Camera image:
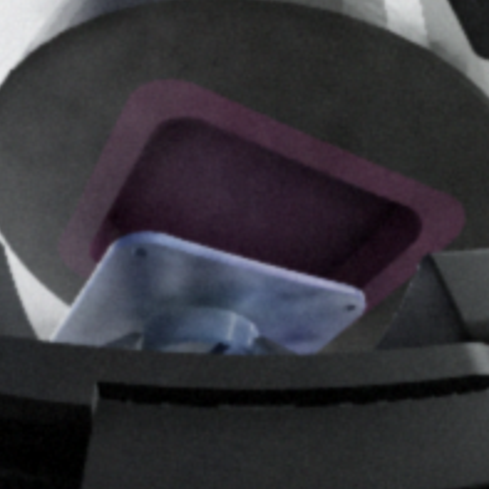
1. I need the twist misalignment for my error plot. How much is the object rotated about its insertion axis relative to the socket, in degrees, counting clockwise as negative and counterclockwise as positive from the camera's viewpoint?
-2°

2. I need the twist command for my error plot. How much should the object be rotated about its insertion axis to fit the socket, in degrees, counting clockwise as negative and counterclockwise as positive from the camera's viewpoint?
2°

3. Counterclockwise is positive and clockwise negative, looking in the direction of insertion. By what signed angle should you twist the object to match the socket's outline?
+2°

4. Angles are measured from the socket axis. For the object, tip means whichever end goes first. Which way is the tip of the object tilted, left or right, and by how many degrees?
Left, 10 degrees

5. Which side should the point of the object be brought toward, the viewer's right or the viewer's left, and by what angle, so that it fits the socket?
The viewer's right, 10°

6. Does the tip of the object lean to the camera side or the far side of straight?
It leans to the far side, by 2°.

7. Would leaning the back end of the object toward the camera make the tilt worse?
Yes

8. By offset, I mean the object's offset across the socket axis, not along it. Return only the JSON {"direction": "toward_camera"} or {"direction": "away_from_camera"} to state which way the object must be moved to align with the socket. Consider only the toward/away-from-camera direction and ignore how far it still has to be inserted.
{"direction": "toward_camera"}

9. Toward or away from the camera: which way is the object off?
Away from the camera

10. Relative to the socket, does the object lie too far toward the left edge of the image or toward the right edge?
It lies too far toward the left edge.

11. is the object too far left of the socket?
yes
